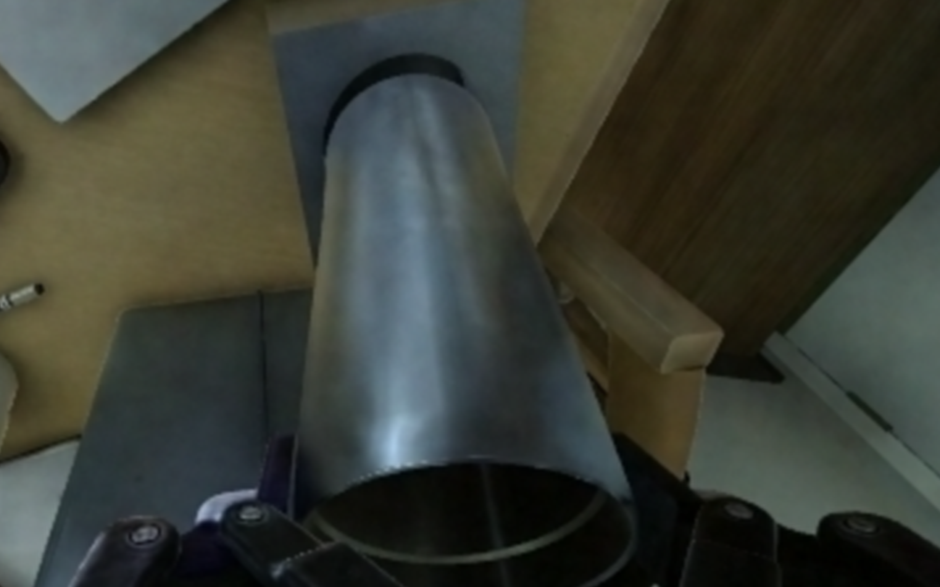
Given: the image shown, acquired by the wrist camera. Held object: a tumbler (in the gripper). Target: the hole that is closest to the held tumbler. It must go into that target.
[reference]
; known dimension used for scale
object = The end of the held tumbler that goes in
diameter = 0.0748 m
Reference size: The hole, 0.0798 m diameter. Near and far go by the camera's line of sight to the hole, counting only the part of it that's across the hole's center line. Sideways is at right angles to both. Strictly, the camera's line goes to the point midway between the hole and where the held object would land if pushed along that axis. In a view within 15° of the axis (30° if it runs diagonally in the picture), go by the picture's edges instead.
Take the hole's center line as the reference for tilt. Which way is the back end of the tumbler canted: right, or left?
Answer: It's canted left.
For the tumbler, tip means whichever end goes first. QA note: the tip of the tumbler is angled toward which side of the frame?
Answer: Right
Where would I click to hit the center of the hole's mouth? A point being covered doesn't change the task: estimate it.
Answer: [405, 143]
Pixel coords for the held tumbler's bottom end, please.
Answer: [408, 155]
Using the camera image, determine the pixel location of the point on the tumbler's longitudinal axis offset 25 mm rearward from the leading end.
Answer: [412, 184]
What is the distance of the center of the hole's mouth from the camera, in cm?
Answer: 30.1 cm
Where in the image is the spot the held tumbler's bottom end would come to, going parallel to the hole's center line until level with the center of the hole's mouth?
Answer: [402, 143]
